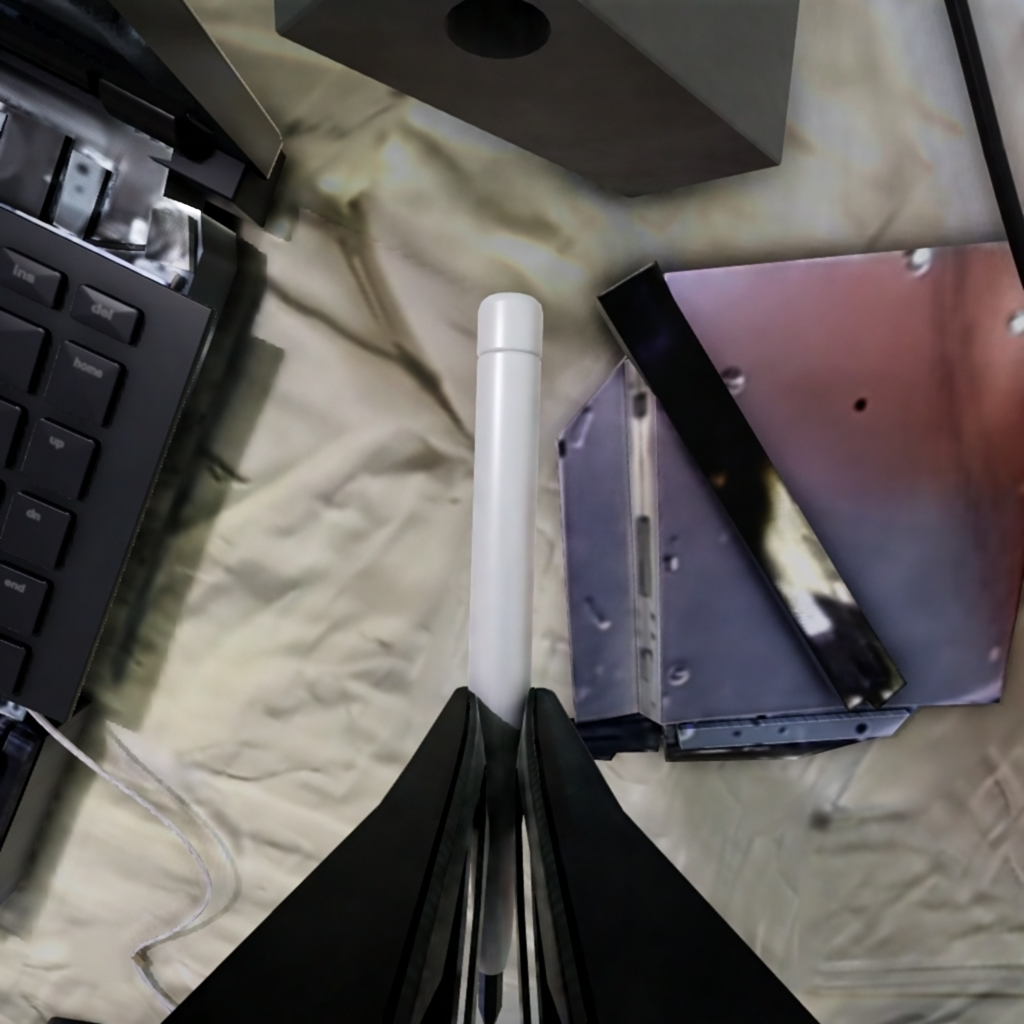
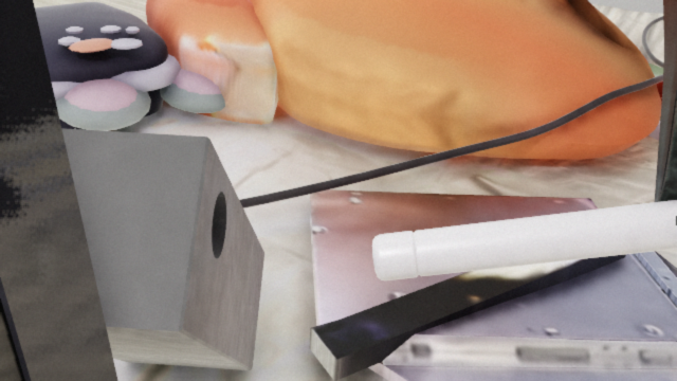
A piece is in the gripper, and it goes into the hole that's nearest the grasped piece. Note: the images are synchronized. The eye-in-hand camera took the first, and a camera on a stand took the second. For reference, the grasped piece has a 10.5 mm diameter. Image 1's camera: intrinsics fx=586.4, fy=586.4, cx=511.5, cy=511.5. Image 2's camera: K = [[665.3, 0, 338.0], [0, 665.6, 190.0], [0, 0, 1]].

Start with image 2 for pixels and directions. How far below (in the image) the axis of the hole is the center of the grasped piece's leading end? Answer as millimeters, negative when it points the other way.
+5.2
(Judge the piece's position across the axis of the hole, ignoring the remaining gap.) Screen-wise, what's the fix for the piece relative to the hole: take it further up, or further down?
Take it further up on the screen.
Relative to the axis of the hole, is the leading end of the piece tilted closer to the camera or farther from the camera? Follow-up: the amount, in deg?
Farther, 7°
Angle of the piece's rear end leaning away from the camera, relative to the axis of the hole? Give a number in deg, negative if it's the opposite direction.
-7
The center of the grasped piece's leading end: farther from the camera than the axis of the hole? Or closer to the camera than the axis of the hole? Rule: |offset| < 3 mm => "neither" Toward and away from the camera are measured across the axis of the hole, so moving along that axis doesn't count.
Farther
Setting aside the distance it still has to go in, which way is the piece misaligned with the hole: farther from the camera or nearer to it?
Farther
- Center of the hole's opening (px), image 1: x=497, y=29
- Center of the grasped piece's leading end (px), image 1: x=511, y=300
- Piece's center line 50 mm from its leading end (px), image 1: x=501, y=605
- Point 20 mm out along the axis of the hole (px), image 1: x=494, y=187
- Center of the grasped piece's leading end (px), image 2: x=374, y=258
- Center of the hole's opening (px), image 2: x=219, y=225
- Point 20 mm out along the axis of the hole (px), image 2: x=310, y=230
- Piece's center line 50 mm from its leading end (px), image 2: x=602, y=232
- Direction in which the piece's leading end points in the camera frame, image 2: [-0.98, 0.12, 0.13]
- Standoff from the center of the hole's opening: 34.4 mm
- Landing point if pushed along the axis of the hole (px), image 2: x=223, y=248
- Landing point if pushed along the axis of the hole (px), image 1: x=517, y=61
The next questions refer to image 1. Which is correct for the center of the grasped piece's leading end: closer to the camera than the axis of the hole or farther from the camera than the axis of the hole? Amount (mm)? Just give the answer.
Farther, 7.9 mm
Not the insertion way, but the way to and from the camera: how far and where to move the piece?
7.9 mm closer to the camera
